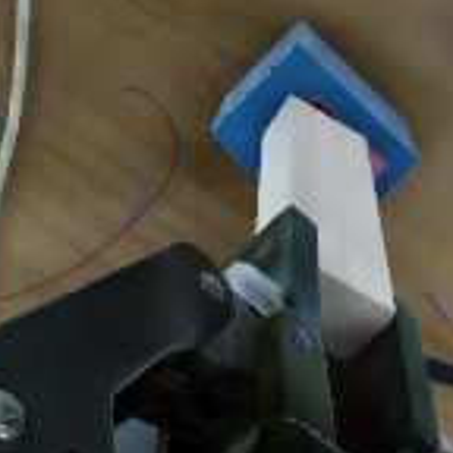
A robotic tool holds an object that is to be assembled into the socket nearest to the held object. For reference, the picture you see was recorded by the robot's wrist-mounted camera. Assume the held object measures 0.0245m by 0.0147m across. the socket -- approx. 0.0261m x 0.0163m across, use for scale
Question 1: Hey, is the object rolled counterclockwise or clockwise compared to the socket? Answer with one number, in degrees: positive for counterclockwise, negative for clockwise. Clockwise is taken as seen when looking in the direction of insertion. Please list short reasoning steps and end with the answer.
Across its leading end, its midline runs from (276, 114) to (351, 158)
Matched to the socket, that would run from (281, 107) to (346, 165)
So it's rolled about 12° counterclockwise
Answer: +12
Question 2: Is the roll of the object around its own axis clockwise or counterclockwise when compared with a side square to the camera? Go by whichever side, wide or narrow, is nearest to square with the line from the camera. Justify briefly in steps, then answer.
Across its leading end, its midline runs from (276, 114) to (351, 158)
Square to the camera, that would run from (269, 138) to (358, 134)
So it's rolled about 35° clockwise
Answer: clockwise
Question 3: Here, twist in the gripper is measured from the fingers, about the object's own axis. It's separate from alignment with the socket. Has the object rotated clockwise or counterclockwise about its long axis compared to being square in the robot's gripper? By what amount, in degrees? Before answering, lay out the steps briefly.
Across its leading end, its midline runs from (276, 114) to (351, 158)
Square in the fingers, that would run from (282, 107) to (345, 165)
So it's rolled about 13° counterclockwise
Answer: counterclockwise, 13°
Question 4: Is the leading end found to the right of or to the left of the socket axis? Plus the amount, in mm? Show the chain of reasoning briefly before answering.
Leading end at (314, 136), socket at (329, 151)
Gap along the axis ≈ 4.0 mm
Pushed straight in, it lands at (314, 133)
Its miss has a component of 15.3 px left
Scale that way ≈ 3.59 px/mm
Offset = 15.3 / 3.59 = 4.3 mm
Answer: left, 4.3 mm
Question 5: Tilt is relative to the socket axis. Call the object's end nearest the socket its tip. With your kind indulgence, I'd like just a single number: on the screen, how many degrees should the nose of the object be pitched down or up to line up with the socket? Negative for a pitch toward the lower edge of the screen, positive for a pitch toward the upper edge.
-12°
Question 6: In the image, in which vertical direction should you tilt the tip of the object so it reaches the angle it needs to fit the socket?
Down
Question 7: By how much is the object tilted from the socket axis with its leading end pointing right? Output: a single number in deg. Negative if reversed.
-2
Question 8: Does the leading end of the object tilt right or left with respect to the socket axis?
left
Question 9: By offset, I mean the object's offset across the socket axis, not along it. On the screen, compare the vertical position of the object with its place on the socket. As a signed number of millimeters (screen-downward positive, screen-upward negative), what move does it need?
+5.2 mm
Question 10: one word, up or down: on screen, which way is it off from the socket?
up
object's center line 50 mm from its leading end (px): (319, 239)
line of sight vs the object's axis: 26°
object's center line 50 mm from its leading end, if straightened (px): (313, 194)
